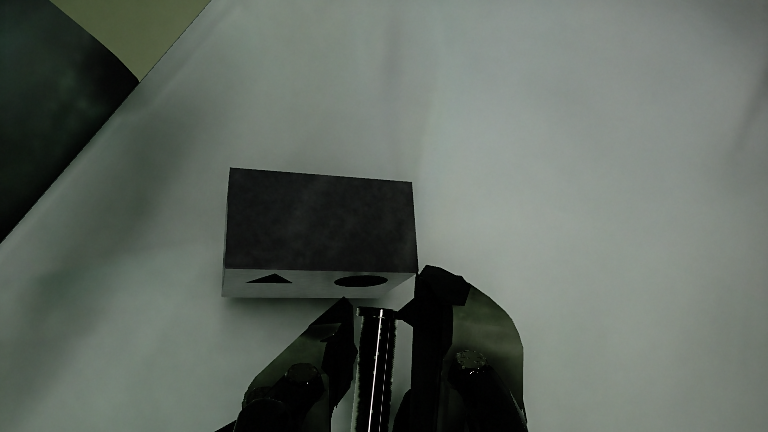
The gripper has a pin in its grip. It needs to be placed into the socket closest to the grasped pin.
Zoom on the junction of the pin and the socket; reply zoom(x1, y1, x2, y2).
zoom(260, 220, 470, 430)
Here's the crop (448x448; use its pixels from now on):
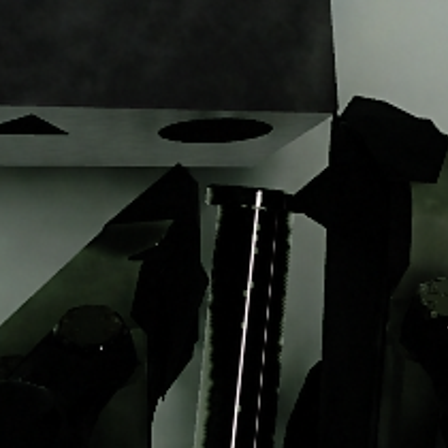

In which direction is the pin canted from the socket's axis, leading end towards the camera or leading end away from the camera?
towards

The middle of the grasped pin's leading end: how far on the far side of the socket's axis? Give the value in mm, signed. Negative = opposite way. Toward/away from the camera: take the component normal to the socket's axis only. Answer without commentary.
-2.0
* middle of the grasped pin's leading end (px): (258, 189)
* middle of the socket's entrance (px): (215, 131)
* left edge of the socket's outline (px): (158, 133)
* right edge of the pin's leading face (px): (308, 194)
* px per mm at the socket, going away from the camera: 1.3
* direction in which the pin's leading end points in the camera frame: [0.09, -0.97, 0.20]
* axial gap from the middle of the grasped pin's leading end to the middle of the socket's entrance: 9.9 mm
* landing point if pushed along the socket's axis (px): (255, 126)
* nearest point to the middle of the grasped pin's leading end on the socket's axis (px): (217, 193)
